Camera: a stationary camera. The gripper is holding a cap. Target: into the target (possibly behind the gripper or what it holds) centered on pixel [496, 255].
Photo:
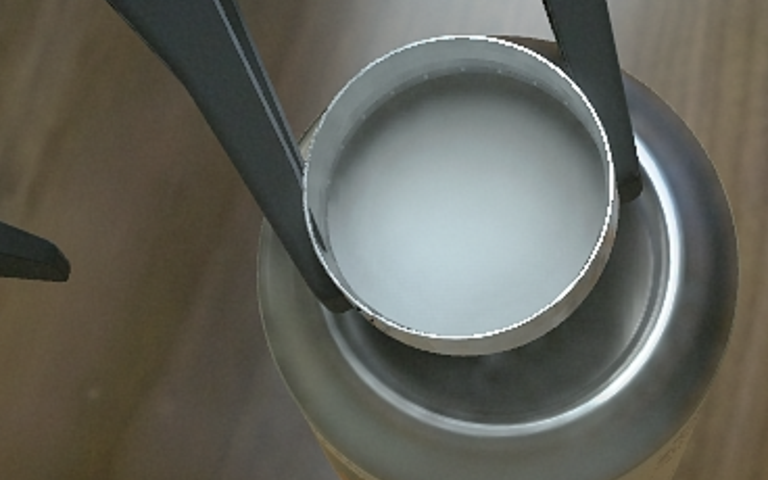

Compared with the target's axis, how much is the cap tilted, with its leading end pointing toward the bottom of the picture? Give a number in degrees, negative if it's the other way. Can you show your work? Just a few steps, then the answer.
Leading end at (471, 215)
10 mm back along its center line: (463, 198)
If it were straight, that would be at (469, 197)
The difference has a component of 0.1 px toward the top of the picture
At about 7.77 px/mm, that's 0.1 / 7.77 = 0.0 mm
Its top leans asin(0.0 / 10) = 0° that way
Answer: 0
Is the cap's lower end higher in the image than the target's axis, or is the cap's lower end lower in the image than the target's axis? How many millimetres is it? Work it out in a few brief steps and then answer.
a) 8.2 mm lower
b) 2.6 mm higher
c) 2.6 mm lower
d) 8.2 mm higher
Leading end at (471, 215), target at (496, 255)
Gap along the axis ≈ 13.6 mm
Pushed straight in, it lands at (473, 236)
Its miss has a component of 18.9 px toward the top of the picture
Scale that way ≈ 7.3 px/mm
Offset = 18.9 / 7.3 = 2.6 mm
Answer: b
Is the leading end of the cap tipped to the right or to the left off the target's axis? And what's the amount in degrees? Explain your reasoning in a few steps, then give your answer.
Leading end at (471, 215)
10 mm back along its center line: (463, 198)
If it were straight, that would be at (469, 197)
The difference has a component of 6.4 px to the left
At about 7.96 px/mm, that's 6.4 / 7.96 = 0.8 mm
Its top leans asin(0.8 / 10) = 5° that way, so its leading end points to the right
Answer: right, 5°
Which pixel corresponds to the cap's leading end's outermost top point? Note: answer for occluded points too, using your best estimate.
(471, 75)
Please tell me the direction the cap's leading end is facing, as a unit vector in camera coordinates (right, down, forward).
[0.11, 0.21, 0.97]
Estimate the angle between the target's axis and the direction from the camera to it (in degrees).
11°
